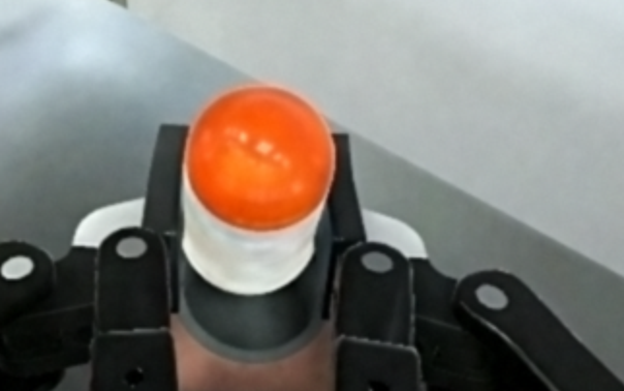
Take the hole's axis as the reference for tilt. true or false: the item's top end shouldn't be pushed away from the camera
false
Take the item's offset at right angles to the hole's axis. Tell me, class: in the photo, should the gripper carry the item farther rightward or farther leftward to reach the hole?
It should carry it farther rightward.
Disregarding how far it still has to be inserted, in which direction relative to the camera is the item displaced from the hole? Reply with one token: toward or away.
away
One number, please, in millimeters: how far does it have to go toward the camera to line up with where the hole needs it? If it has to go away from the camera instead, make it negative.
+10 mm
